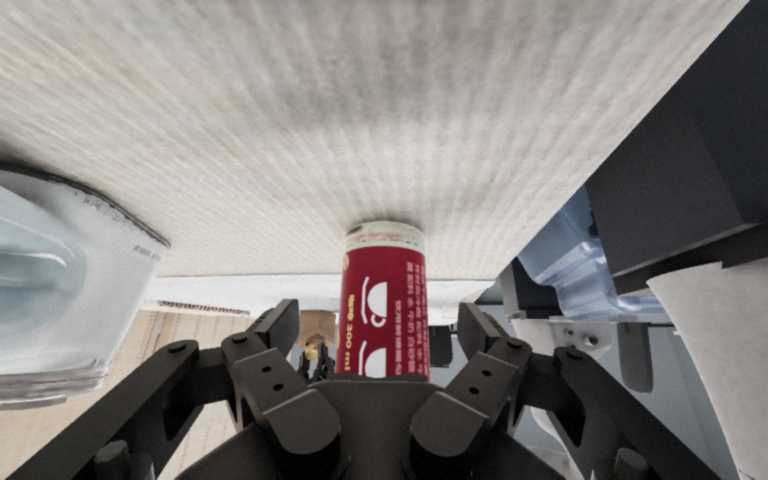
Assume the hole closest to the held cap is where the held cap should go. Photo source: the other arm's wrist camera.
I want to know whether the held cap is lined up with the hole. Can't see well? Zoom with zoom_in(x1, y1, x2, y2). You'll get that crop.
zoom_in(260, 300, 360, 400)
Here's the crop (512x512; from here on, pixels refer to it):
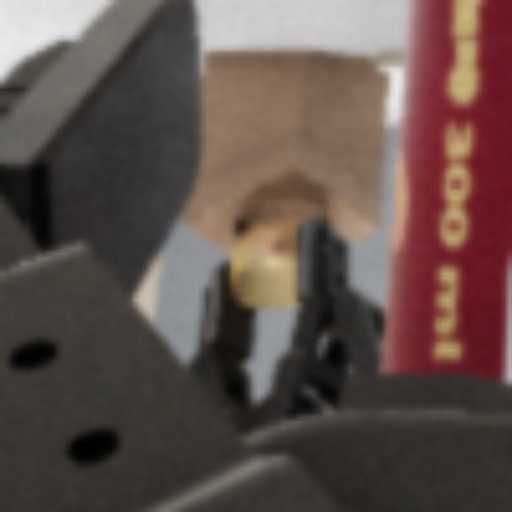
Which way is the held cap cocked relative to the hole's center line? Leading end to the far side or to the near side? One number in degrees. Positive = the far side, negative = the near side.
-0.9
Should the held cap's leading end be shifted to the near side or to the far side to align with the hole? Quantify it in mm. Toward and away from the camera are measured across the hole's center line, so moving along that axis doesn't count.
Unclear from this view: probably between 11.0 mm to the near side and 5.0 mm to the far side. I'd look again from closer, or from another side.
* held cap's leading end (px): (281, 245)
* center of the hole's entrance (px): (282, 227)
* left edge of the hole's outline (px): (234, 228)
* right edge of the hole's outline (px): (330, 225)
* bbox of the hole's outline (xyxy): [234, 198, 329, 254]
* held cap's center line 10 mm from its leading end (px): (280, 266)
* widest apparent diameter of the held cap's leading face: 96 px
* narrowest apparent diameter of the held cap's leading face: 54 px
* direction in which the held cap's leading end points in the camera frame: [-0.16, -0.59, 0.79]
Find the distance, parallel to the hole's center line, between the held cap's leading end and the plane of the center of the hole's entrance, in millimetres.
Can't tell exactly from this far: about 0 to 51 mm. A closer look would help.
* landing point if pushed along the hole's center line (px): (282, 227)
